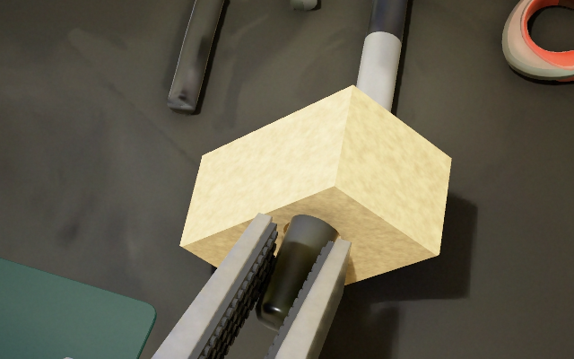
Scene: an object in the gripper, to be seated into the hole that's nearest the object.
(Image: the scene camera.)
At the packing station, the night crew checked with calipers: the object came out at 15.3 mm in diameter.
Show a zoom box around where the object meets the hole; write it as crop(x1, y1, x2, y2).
crop(220, 179, 400, 359)
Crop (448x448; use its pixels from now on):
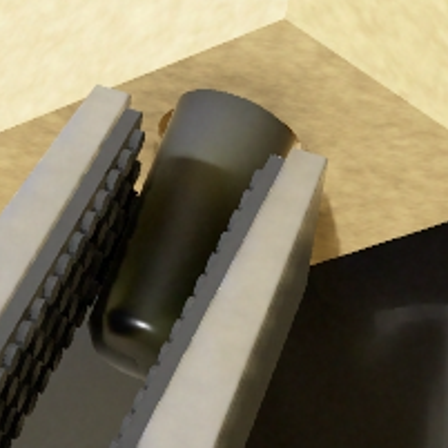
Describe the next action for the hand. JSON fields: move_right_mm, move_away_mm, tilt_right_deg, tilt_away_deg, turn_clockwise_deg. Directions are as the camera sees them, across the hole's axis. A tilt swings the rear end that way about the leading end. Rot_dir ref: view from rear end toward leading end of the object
{"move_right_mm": -0.3, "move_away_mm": 7.5, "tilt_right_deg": 11, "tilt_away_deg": -3, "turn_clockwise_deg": 0}
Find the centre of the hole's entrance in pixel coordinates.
(229, 139)
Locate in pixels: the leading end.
(235, 125)
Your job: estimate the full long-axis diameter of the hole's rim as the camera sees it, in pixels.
145
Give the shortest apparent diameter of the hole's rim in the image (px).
71
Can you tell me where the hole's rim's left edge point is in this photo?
(158, 125)
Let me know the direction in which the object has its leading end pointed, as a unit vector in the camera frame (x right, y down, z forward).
[0.36, -0.80, 0.47]
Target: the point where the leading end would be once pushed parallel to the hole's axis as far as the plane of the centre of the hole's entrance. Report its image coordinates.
(237, 110)
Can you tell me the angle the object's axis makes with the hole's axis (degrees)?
11
